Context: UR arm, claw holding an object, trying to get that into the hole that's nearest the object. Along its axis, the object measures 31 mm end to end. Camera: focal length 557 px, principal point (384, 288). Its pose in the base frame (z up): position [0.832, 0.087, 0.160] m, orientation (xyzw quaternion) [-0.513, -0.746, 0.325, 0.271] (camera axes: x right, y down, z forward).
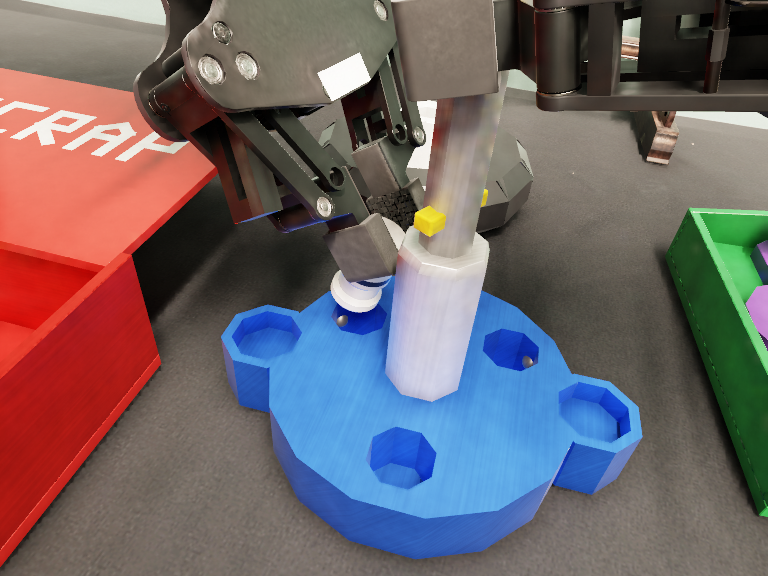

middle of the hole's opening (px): (359, 315)
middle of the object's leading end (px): (353, 294)
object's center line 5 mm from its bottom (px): (357, 285)
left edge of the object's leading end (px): (329, 288)
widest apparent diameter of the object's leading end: 50 px
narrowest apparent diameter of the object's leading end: 37 px
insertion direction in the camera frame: [-0.07, 0.76, 0.64]
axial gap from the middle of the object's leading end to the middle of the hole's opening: 5 mm
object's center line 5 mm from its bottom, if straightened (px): (354, 283)
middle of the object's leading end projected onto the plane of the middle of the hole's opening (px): (353, 304)
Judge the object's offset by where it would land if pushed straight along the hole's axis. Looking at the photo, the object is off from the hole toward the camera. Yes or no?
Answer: No
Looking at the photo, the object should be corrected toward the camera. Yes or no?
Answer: Yes
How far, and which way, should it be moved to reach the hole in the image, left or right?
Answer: 2 mm right
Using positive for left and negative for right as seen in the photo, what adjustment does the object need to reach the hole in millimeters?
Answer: -2 mm
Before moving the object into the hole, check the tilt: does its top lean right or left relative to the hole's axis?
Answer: right
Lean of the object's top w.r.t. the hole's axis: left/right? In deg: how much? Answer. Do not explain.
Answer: right, 15 degrees
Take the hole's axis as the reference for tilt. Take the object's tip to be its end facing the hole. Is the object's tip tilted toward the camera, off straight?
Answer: No.
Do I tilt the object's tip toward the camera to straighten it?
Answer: Yes.
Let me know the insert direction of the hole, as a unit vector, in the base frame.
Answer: [0.00, 0.00, -1.00]
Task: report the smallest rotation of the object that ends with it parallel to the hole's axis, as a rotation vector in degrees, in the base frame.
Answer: [17, -4, 0]
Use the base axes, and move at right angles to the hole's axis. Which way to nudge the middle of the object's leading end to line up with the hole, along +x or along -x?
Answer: +x
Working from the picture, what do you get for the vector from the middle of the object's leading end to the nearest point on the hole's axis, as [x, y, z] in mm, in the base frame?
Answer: [4.6, 4.1, 0.0]
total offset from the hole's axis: 6 mm
